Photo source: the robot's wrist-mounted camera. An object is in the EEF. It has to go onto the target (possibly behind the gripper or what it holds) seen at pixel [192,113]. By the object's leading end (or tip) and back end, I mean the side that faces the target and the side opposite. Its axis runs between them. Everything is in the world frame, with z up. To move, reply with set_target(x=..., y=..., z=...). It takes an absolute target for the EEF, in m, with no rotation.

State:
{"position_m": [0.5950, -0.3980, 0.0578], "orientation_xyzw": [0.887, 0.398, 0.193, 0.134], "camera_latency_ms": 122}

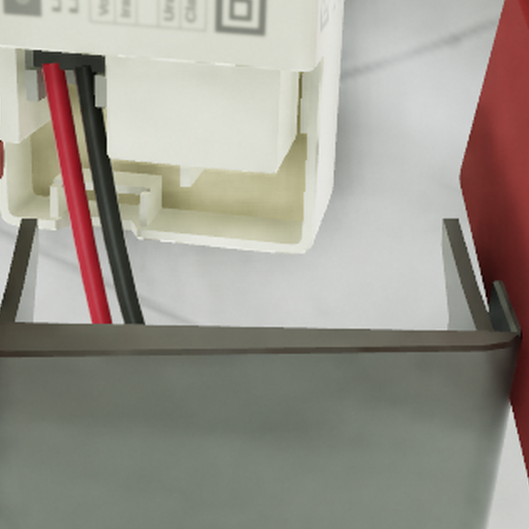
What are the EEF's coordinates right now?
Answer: [0.5950, -0.3980, 0.0578]
